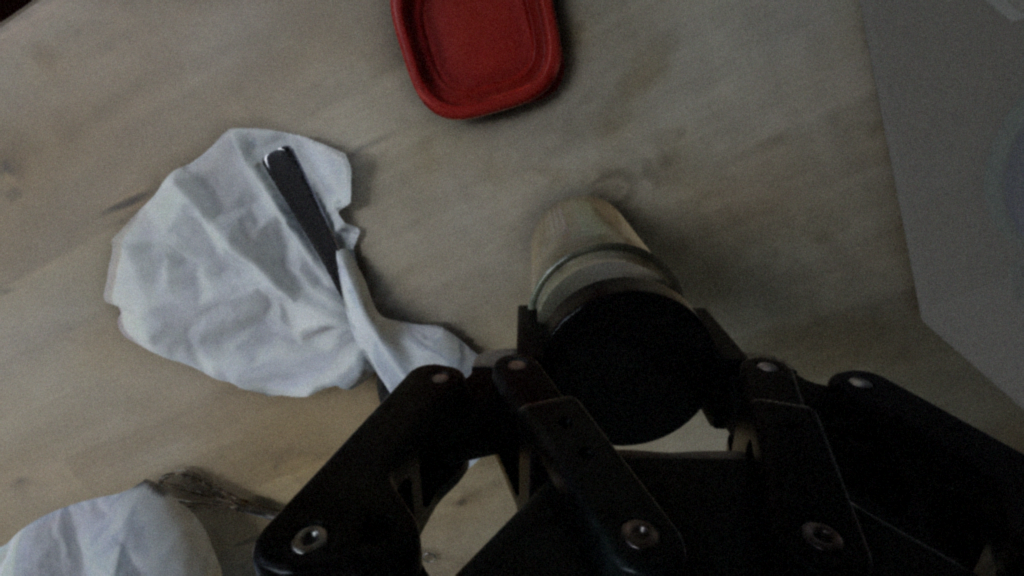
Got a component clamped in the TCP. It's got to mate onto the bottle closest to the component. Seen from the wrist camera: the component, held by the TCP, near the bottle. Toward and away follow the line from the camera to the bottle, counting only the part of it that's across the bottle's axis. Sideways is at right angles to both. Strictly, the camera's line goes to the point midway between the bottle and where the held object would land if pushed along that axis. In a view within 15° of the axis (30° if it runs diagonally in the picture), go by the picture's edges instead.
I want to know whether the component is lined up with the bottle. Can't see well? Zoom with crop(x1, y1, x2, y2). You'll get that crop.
crop(480, 230, 750, 500)
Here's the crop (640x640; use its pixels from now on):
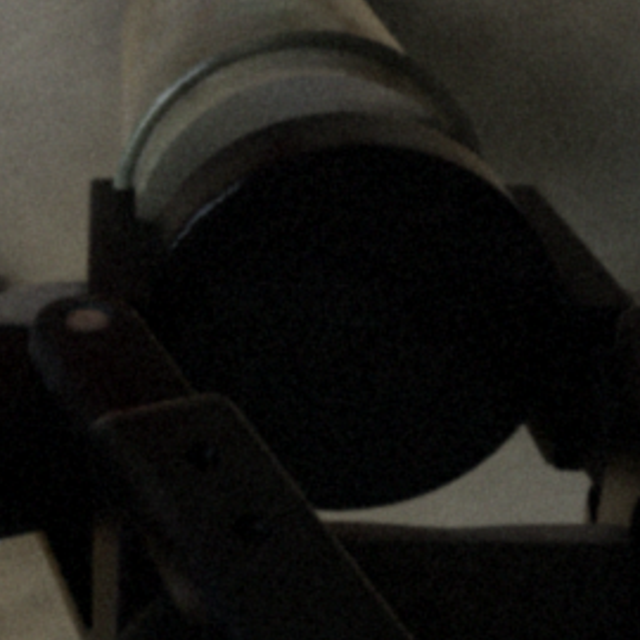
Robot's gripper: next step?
Shift the component 6.2 mm to the near side. Then push it straight on.
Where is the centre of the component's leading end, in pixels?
x=331, y=295
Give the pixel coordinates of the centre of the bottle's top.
x=308, y=241
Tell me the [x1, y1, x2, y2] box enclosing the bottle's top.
[133, 75, 485, 391]
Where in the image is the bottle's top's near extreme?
x=254, y=84
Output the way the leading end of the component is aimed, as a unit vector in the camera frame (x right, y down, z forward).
[0.03, -0.36, 0.93]
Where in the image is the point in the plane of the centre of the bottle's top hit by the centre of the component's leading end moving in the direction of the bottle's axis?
x=326, y=280
